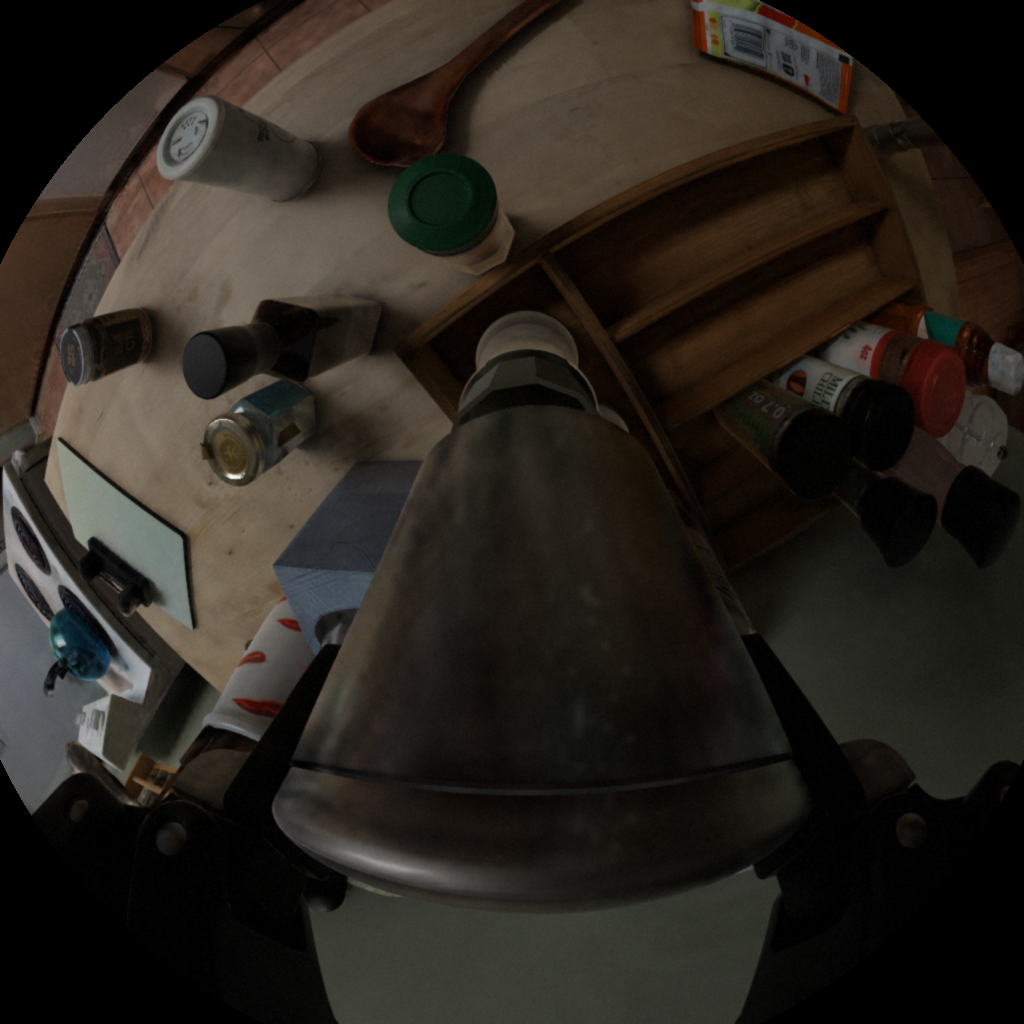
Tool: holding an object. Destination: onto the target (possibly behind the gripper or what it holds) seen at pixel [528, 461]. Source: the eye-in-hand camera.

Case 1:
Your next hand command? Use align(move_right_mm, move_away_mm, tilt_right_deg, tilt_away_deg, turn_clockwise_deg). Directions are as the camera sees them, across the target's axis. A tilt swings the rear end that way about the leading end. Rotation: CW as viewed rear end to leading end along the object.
align(-1.8, 0.5, 0, -16, 0)
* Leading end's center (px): x=537, y=509
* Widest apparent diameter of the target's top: 165 px
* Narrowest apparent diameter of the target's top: 151 px
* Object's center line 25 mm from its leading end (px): x=540, y=624
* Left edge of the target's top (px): x=445, y=463
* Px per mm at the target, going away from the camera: 3.6
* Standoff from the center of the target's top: 25.1 mm
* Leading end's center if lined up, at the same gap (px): x=528, y=511
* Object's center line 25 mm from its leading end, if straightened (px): x=540, y=597
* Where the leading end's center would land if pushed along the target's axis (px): x=535, y=459
